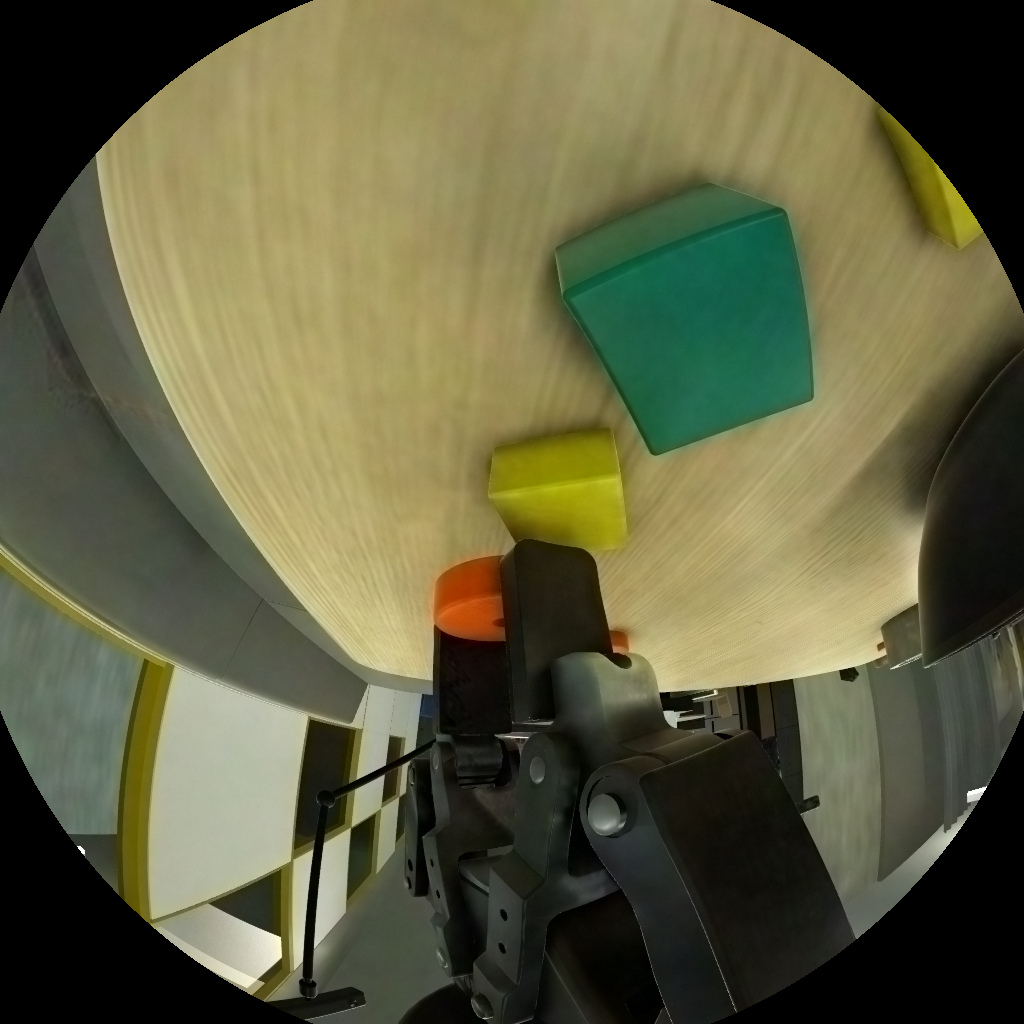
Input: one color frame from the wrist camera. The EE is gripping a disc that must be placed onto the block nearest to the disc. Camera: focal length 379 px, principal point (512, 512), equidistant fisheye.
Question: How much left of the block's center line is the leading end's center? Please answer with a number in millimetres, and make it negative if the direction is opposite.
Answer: 15

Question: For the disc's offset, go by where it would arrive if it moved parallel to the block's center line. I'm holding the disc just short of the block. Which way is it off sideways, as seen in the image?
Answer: Left.
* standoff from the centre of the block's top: 12 mm
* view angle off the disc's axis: 66°
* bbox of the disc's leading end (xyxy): [433, 552, 573, 610]

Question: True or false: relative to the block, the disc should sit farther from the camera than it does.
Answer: False

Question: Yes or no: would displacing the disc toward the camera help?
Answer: Yes
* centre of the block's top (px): (565, 525)
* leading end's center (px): (504, 586)
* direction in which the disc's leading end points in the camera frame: [-0.07, -0.82, 0.57]
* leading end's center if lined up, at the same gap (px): (566, 566)

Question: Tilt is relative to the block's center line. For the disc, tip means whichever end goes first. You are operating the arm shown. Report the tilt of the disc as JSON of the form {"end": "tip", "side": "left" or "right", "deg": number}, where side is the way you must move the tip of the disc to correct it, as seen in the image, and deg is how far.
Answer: {"end": "tip", "side": "right", "deg": 7}

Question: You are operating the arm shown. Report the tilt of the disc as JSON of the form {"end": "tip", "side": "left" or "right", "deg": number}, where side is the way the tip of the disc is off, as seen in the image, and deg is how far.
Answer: {"end": "tip", "side": "left", "deg": 7}
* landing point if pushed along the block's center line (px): (506, 548)
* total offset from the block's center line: 20 mm
